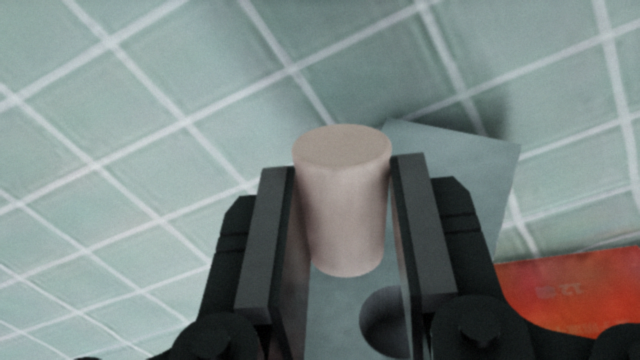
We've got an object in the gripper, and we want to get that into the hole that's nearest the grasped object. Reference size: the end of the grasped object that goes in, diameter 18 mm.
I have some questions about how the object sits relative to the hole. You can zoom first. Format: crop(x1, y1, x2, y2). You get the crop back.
crop(200, 50, 490, 340)
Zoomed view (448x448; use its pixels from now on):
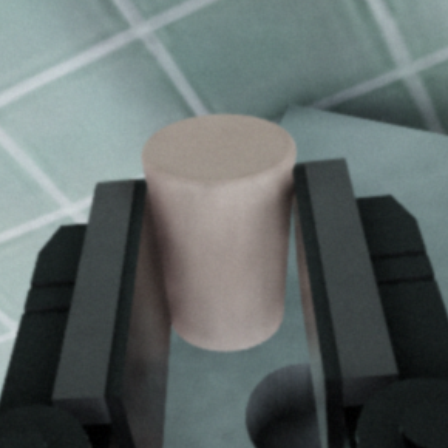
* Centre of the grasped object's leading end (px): (226, 315)
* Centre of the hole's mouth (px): (309, 417)
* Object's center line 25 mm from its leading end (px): (218, 159)
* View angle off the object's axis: 51°
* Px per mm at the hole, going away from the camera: 5.3
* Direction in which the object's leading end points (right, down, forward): [0.06, 0.86, 0.51]
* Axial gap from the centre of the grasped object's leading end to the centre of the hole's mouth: 31.5 mm
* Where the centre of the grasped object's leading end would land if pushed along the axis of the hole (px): (234, 429)
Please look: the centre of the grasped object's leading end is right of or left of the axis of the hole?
Left
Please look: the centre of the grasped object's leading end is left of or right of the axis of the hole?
Left
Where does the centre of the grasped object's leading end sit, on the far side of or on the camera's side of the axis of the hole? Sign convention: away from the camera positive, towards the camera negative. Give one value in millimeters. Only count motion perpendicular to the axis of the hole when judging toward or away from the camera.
-2.5
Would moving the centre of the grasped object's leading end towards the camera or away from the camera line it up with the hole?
Away
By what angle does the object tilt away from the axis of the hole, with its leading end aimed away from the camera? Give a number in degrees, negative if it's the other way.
-14
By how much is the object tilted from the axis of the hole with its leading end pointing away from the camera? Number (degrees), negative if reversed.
-14
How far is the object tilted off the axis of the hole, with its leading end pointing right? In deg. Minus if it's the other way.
0
